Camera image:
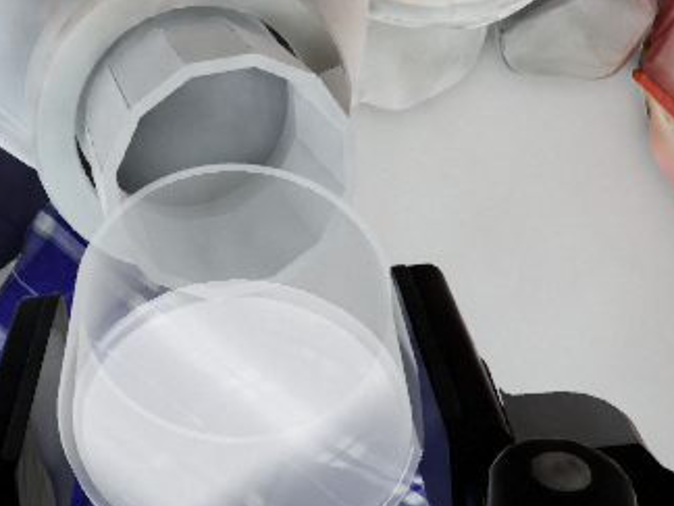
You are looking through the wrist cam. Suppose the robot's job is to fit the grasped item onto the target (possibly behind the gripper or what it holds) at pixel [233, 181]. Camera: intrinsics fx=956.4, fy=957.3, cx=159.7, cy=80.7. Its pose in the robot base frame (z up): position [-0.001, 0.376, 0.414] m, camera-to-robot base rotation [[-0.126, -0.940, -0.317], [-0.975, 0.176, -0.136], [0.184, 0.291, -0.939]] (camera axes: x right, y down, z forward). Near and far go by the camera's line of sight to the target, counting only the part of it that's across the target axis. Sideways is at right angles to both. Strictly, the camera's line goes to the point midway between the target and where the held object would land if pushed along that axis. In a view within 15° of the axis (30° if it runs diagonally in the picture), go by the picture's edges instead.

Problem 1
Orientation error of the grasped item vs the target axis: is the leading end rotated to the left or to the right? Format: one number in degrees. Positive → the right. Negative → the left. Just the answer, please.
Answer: +13
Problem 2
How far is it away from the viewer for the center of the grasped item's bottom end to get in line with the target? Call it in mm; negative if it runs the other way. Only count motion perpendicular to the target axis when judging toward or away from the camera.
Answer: -11.8
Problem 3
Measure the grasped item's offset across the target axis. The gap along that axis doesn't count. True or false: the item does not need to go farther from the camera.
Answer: True
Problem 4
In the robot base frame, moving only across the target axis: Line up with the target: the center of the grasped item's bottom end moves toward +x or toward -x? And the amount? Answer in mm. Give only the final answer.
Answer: 14.3 mm +x
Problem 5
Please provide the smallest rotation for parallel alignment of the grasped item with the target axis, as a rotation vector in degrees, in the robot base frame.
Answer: [14, 0, 0]
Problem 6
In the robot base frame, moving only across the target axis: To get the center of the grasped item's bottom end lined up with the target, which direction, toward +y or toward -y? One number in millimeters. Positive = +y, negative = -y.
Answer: -4.5
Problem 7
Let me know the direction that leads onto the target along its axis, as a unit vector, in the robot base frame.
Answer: [0.00, 0.00, -1.00]
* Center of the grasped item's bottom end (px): x=234, y=310
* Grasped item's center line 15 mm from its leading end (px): x=236, y=375
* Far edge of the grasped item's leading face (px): x=301, y=431
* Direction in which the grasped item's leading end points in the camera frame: [0.05, -0.33, 0.94]
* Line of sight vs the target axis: 28 degrees
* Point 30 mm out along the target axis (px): x=296, y=278
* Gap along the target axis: 11.8 mm
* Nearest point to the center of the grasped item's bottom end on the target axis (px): x=255, y=214
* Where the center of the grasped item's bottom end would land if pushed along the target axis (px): x=214, y=270
